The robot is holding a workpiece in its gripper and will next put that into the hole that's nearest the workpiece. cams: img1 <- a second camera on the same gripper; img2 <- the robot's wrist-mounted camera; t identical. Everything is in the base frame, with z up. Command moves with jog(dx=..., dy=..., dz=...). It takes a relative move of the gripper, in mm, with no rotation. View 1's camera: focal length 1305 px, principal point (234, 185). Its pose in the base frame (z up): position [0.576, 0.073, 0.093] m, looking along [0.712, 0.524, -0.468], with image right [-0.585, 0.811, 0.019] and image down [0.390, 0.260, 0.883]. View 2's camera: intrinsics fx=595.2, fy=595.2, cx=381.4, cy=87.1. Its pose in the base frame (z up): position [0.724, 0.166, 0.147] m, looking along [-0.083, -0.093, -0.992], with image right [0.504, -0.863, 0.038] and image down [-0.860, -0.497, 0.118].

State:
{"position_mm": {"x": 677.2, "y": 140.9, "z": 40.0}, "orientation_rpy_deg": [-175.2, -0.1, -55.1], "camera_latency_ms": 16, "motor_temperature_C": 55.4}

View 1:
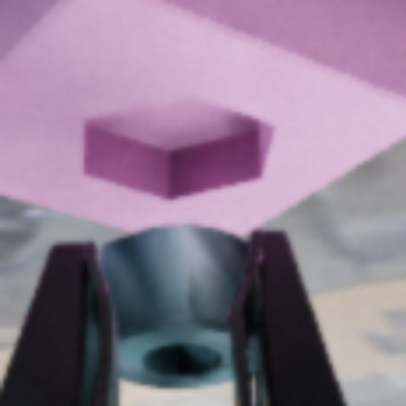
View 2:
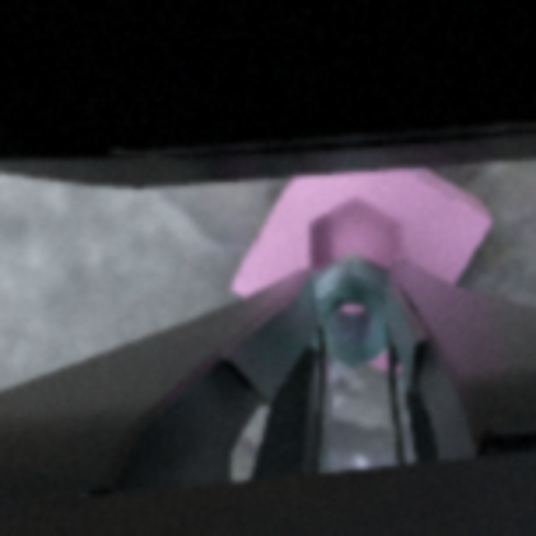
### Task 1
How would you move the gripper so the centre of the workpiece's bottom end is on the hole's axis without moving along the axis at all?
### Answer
jog(dx=2.9, dy=1.4, dz=0.0)
